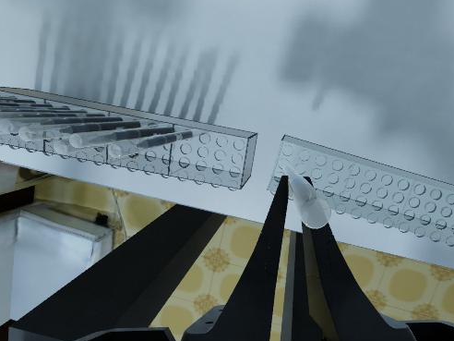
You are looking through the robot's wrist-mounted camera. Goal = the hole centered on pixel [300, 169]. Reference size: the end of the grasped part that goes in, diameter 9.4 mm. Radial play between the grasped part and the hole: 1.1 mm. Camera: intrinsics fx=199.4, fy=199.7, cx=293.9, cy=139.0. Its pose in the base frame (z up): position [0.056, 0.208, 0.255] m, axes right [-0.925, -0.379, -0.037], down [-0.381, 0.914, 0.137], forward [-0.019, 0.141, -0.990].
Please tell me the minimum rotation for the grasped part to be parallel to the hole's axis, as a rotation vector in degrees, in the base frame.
[-13, 3, 0]
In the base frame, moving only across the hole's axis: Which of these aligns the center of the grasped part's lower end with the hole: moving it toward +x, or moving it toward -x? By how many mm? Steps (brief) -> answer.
Move to the right ≈ 12.7 mm, along [-0.97, -0.26, 0.00]
Move further from the camera ≈ 5.5 mm, along [-0.26, 0.97, 0.00]
x: 12.7 × -0.97 + 5.5 × -0.26 = -13.7 mm
So: 13.7 mm -x
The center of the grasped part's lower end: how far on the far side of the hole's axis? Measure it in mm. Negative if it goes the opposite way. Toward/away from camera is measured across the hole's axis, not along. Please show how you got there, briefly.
Leading end at (287, 169), hole at (300, 169)
Gap along the axis ≈ 25.2 mm
Pushed straight in, it lands at (289, 162)
Its miss has a component of 4.9 px nearer to the camera
Scale that way ≈ 0.9 px/mm
Offset = 4.9 / 0.9 = 5.4 mm
So: -5.4
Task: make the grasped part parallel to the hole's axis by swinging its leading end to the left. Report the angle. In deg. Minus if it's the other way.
-6
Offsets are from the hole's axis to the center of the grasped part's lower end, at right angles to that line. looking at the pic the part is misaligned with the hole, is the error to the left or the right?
to the left
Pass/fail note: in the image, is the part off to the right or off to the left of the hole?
Off to the left
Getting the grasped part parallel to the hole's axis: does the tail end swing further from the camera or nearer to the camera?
further
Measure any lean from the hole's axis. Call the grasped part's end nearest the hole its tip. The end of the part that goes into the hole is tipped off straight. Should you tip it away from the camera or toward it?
toward
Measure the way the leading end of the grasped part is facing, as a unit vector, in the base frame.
[0.06, 0.22, -0.97]
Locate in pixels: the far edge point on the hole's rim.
(299, 174)
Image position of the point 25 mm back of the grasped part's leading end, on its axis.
(289, 172)
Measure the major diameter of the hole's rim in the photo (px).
11
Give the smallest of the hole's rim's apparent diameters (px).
10
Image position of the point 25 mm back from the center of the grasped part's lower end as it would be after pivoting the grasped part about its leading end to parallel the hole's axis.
(285, 177)
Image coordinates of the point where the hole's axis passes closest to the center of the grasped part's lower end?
(299, 176)
